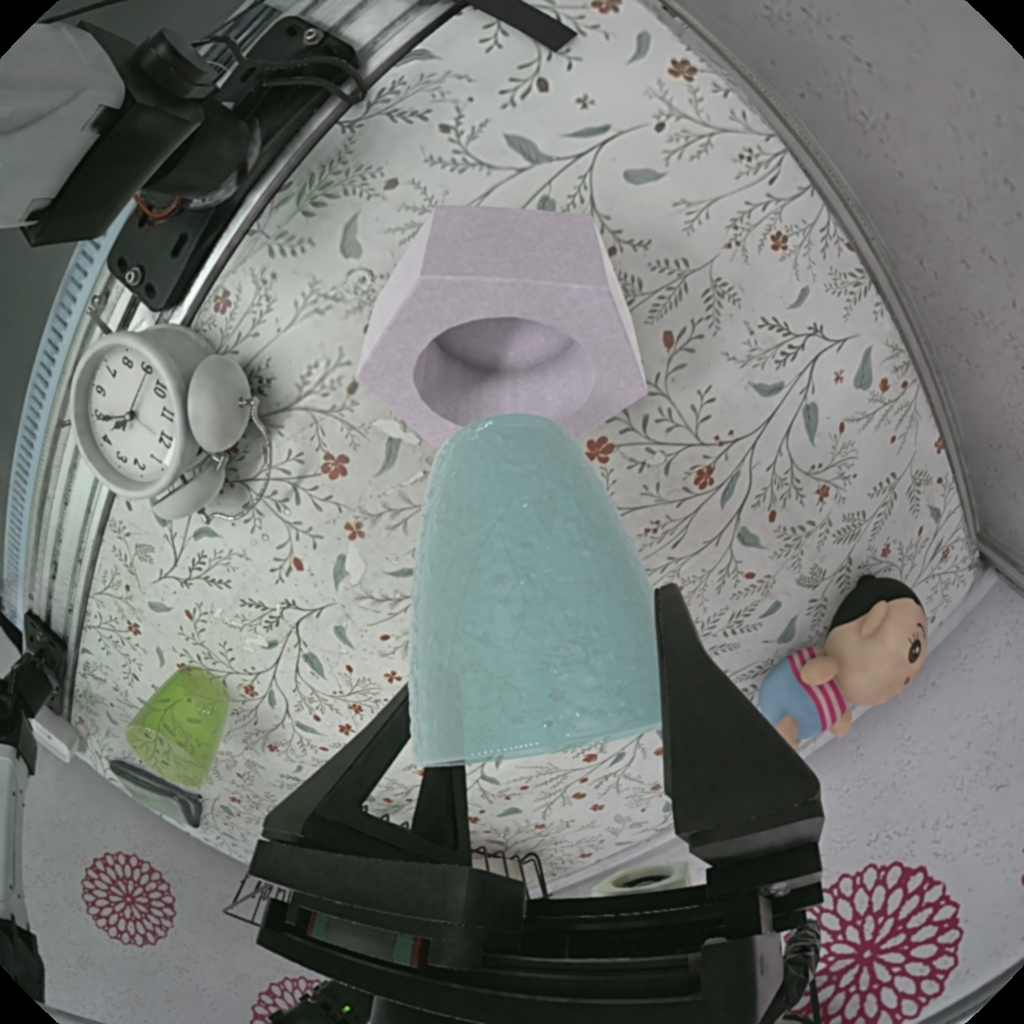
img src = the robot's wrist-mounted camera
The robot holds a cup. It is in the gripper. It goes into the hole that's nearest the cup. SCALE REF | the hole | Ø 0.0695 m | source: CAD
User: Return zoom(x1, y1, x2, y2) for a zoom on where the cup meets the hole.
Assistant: zoom(110, 200, 720, 810)
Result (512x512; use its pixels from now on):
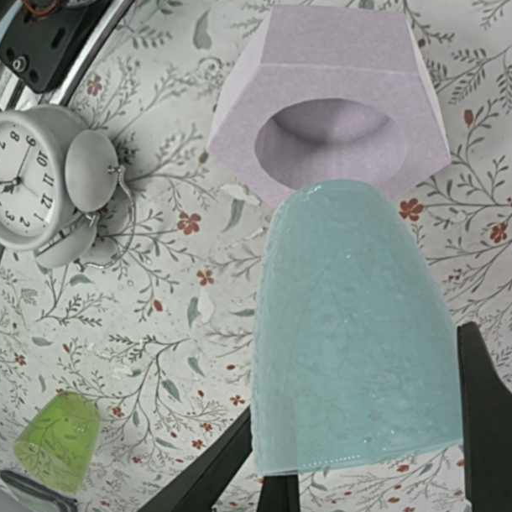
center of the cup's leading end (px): (332, 219)
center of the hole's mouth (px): (330, 153)
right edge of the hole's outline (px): (406, 155)
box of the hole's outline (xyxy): [254, 98, 406, 195]
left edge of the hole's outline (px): (255, 154)
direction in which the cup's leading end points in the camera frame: [-0.14, -0.85, 0.51]
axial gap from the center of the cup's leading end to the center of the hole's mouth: 0.0312 m
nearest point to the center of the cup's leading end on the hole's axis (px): (330, 211)
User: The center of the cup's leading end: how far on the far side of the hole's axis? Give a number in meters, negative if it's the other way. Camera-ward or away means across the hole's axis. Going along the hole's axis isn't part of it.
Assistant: 0.0064
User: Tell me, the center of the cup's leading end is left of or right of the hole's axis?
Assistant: right
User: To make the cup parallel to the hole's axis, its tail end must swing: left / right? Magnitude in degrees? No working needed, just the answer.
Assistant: left, 8.0 deg
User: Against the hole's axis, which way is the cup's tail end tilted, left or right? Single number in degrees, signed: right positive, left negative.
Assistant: 8.0
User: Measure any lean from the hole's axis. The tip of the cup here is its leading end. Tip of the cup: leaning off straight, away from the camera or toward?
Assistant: Away
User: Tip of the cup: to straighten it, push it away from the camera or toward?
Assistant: Toward
